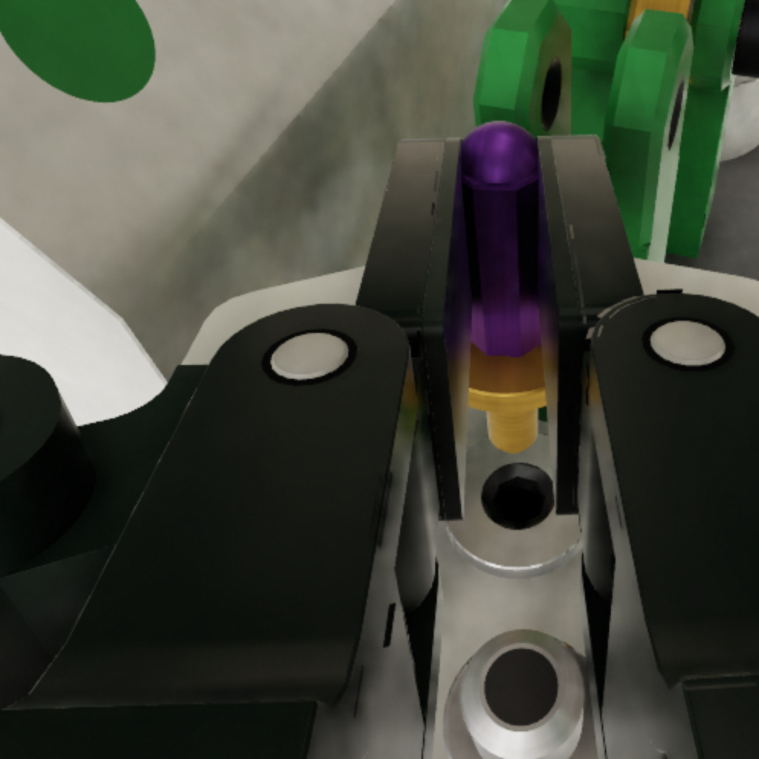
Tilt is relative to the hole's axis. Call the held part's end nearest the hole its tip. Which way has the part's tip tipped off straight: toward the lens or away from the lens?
Toward the lens, by 2°.
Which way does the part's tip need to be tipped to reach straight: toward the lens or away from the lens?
Away from the lens, by 2°.
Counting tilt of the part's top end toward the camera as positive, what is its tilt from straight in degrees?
-2°
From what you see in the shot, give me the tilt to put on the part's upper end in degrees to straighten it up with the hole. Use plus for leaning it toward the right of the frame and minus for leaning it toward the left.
-2°
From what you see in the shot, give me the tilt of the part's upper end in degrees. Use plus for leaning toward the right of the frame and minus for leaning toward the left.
2°
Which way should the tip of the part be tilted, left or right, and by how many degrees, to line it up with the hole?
Right, 2 degrees
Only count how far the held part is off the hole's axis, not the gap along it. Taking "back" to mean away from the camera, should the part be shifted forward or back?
forward
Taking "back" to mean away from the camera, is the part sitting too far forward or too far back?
too far back
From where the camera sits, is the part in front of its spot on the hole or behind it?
behind
